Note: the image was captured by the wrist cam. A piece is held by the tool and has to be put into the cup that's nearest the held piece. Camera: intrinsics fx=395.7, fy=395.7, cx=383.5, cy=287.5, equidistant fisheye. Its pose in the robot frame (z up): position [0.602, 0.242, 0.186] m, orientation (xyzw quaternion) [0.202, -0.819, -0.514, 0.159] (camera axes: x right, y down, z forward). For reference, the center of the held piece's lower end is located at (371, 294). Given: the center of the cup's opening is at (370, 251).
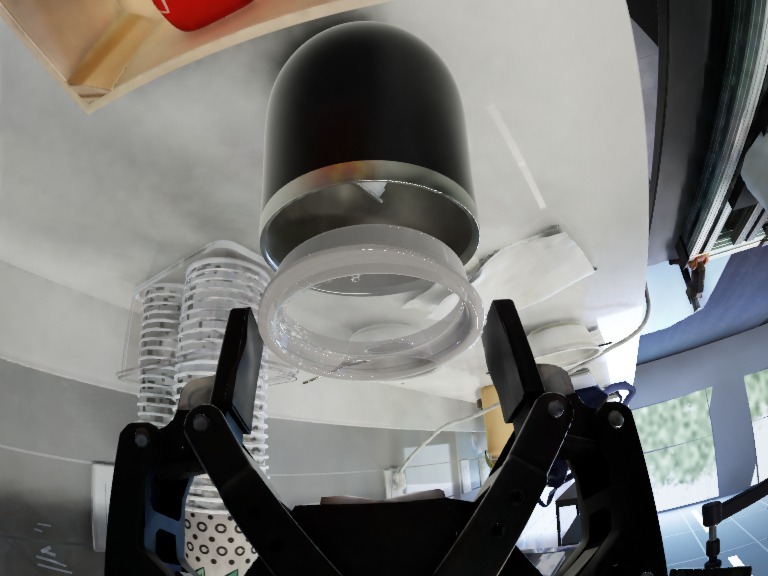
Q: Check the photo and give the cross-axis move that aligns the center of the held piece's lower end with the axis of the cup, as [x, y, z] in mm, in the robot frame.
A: [5.6, -10.4, 0.0]
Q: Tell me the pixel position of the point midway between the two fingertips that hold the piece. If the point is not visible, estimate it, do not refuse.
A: (370, 296)
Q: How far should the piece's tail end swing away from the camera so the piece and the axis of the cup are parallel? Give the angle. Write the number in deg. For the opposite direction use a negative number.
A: 12
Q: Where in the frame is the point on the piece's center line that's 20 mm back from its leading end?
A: (373, 341)
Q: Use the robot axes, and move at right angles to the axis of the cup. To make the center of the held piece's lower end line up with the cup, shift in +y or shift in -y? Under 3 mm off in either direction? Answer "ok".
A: -y
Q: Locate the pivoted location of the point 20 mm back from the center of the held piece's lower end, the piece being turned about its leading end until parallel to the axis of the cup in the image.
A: (373, 346)
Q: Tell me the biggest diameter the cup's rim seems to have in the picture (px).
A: 209 px
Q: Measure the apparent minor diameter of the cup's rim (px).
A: 111 px
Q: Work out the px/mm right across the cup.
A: 2.8
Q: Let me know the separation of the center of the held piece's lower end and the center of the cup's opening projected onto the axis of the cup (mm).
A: 11.3 mm
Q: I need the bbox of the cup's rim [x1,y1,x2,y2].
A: [264, 183, 473, 294]
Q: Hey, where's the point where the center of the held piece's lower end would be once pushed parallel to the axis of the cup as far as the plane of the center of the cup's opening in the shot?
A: (370, 267)
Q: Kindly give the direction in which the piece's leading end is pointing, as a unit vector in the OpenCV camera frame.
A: [-0.06, -0.79, 0.61]
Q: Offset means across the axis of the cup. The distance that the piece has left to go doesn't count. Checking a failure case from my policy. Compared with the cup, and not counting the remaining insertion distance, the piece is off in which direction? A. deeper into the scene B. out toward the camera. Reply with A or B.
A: A
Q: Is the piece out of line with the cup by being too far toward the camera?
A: No
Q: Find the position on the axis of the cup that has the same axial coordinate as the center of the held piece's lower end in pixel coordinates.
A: (371, 280)
